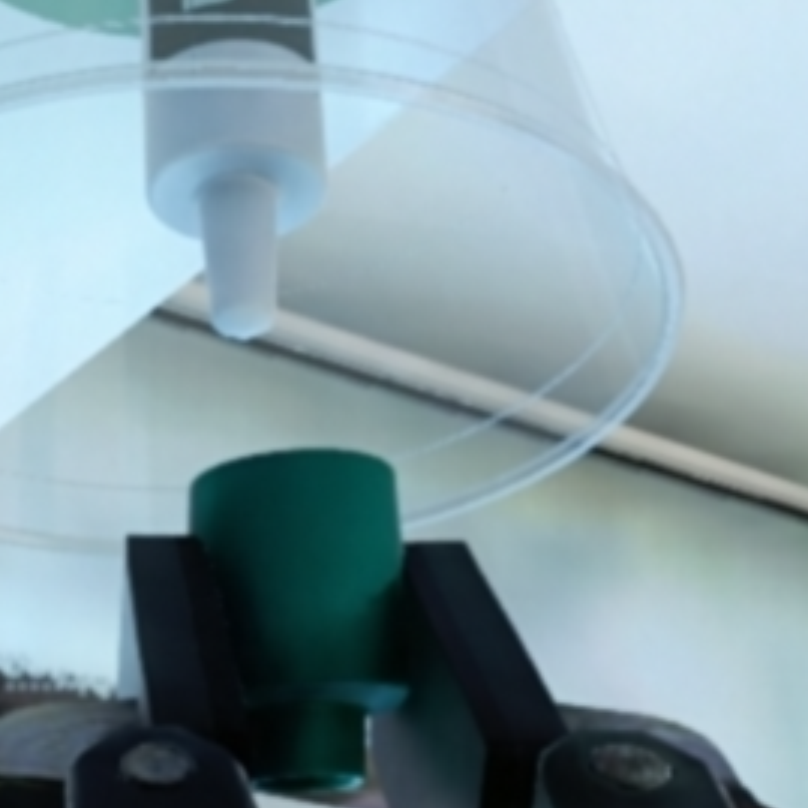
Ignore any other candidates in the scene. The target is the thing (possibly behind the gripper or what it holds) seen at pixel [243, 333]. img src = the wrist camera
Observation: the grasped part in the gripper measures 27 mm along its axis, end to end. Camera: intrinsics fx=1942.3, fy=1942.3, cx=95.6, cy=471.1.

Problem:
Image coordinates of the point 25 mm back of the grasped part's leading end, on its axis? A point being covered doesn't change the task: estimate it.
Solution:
(301, 758)
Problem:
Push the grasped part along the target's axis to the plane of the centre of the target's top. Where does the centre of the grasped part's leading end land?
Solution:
(281, 308)
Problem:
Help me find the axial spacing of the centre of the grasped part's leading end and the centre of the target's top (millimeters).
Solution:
17.2 mm
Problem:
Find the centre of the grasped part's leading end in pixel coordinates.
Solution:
(290, 476)
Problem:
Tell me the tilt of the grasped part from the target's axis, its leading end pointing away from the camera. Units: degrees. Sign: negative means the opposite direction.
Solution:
-7
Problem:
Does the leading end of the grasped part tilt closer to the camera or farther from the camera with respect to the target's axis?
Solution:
Closer
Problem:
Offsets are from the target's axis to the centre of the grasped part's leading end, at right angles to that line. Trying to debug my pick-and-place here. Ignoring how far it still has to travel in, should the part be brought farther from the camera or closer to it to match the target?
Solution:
Farther
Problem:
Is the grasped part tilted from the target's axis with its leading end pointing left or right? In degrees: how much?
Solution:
Right, 1 degree
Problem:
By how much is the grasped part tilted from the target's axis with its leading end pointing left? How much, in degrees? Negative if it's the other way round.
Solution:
-1
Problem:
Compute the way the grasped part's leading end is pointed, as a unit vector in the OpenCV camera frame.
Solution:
[-0.01, -0.95, 0.32]
